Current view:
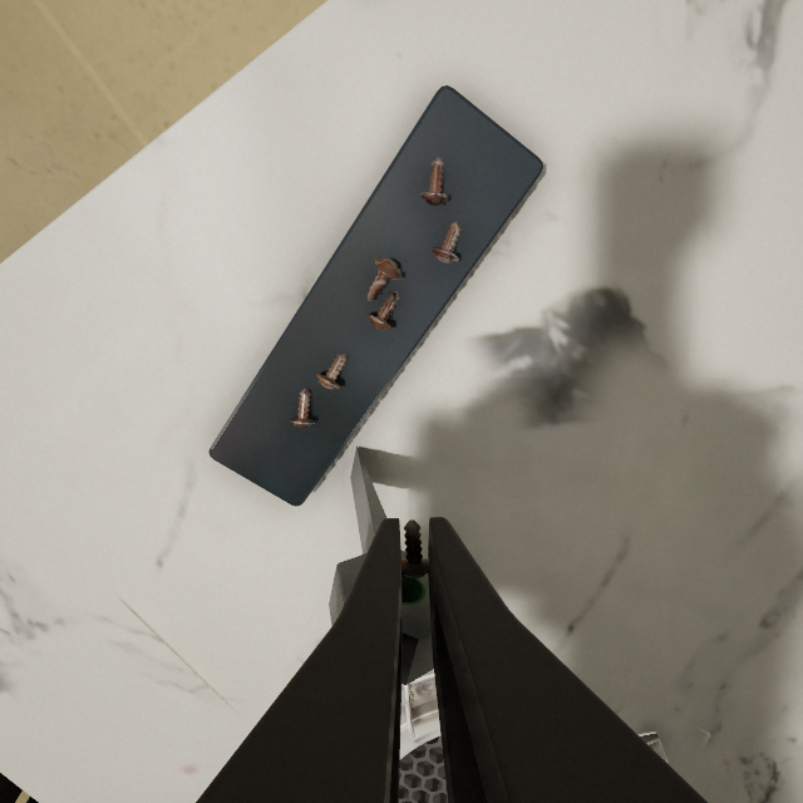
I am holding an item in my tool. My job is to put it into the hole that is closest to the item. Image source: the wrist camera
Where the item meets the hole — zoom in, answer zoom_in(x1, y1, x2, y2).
zoom_in(340, 520, 590, 770)
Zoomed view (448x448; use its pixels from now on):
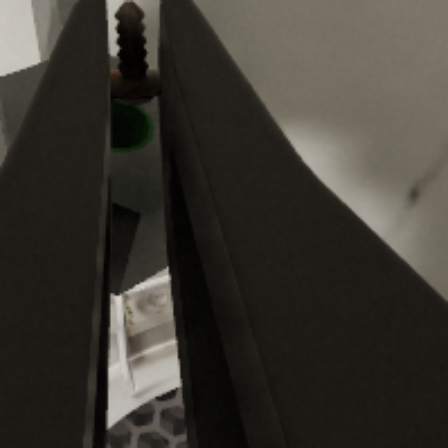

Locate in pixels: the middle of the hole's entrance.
(110,120)

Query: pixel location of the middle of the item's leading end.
(134,98)

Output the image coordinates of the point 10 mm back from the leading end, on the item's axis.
(129,9)

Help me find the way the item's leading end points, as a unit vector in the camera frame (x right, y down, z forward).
[0.06, 0.98, 0.19]

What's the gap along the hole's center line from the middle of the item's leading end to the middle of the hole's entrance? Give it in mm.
11 mm

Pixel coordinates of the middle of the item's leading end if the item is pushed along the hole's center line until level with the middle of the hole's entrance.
(113,176)

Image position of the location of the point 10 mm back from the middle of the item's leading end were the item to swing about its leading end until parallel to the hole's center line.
(155,18)

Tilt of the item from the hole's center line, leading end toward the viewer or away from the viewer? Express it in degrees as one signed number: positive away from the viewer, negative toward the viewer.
-7

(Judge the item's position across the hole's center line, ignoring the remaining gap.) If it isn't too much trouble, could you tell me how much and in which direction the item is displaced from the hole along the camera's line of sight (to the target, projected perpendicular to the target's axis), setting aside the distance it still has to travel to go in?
9 mm toward the camera

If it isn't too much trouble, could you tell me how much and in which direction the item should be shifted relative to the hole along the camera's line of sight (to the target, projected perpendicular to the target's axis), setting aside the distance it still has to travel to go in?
9 mm away from the camera
